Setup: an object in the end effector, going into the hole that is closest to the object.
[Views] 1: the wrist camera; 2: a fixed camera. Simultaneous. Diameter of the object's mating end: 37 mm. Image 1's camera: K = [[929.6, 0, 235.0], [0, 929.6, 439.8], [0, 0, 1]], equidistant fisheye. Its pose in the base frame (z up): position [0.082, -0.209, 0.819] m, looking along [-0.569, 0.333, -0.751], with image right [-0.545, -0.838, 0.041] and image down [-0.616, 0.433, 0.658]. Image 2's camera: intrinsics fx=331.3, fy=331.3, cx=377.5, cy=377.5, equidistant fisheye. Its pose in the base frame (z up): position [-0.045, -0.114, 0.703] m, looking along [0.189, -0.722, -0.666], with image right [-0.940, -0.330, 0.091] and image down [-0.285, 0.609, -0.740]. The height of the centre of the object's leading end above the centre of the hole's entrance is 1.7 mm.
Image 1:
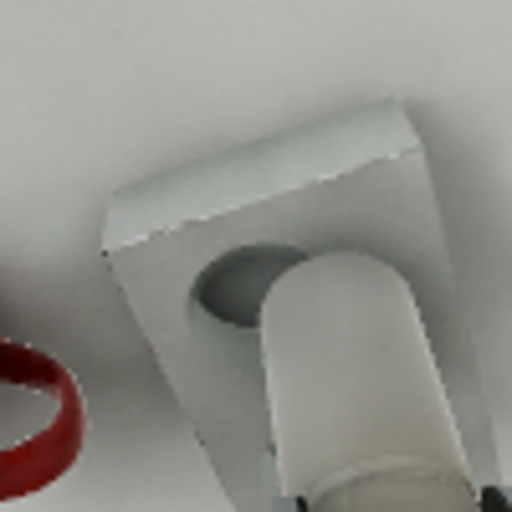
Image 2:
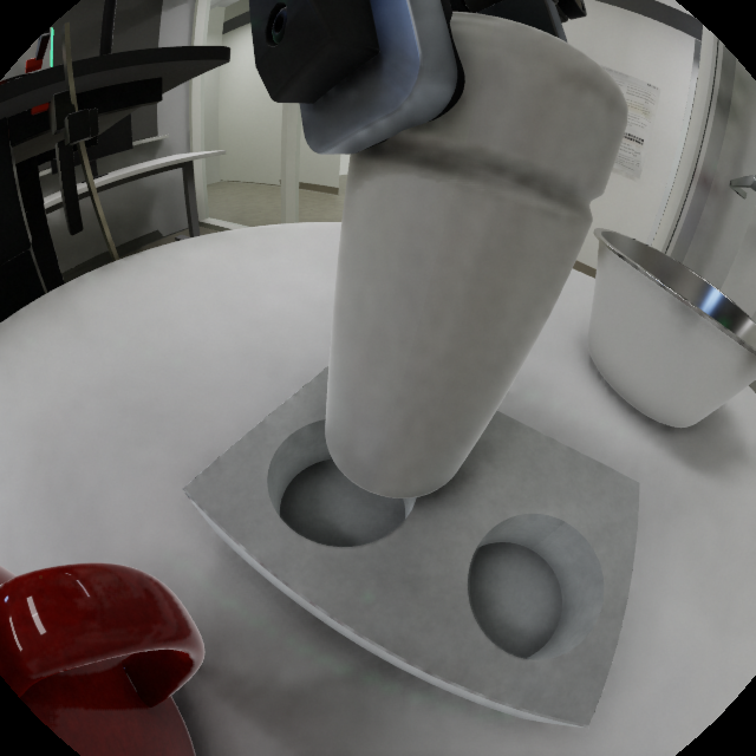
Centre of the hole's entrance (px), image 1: (264, 311)
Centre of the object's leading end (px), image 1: (335, 311)
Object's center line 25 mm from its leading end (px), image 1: (351, 379)
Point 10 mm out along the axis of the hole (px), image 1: (266, 334)
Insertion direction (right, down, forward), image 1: [-0.04, -0.66, 0.75]
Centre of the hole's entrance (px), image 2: (343, 475)
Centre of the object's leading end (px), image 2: (394, 438)
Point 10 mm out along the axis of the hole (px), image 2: (343, 452)
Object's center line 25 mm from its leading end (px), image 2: (416, 371)
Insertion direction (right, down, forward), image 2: [-0.09, 0.74, 0.67]
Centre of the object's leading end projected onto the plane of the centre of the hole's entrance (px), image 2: (394, 442)
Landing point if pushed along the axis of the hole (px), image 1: (334, 307)
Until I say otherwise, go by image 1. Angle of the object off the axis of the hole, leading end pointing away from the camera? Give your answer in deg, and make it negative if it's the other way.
-4
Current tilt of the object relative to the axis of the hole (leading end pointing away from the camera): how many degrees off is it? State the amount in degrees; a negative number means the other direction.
-4
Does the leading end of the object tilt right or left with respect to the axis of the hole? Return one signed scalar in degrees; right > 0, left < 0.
0
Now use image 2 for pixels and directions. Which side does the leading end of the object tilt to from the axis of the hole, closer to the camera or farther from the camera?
Farther
